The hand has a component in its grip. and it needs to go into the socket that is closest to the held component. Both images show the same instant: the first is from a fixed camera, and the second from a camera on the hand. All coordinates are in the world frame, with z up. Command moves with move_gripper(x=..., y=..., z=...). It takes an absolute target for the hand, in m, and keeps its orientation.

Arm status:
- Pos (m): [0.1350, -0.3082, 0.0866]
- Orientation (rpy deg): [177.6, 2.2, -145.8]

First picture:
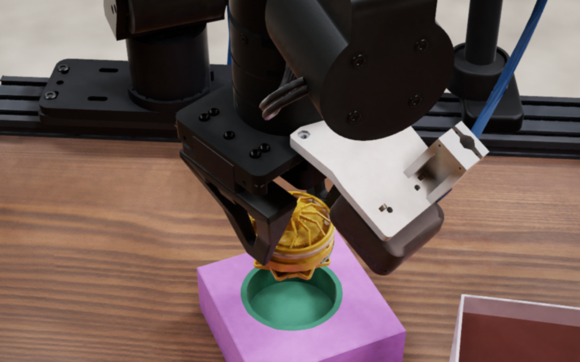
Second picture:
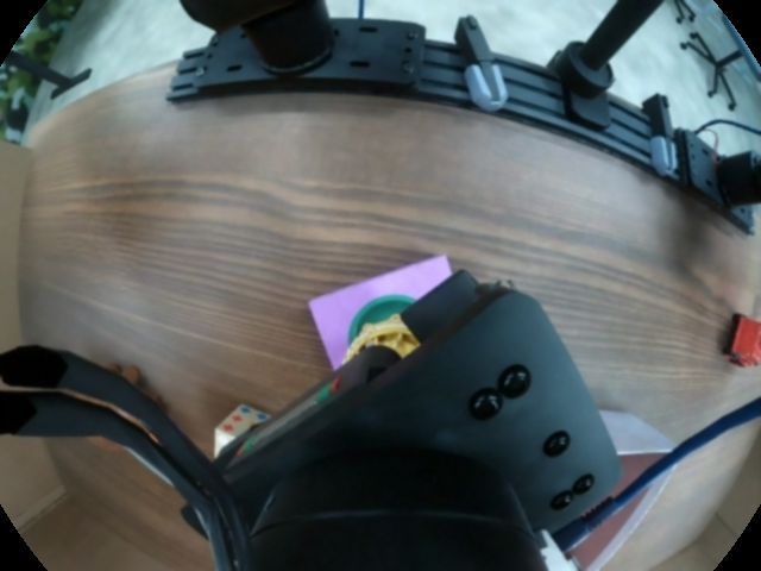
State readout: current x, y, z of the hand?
[0.1350, -0.3082, 0.0866]
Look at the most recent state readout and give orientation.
[177.6, 2.2, -145.8]
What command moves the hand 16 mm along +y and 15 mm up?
move_gripper(x=0.1350, y=-0.2922, z=0.1016)
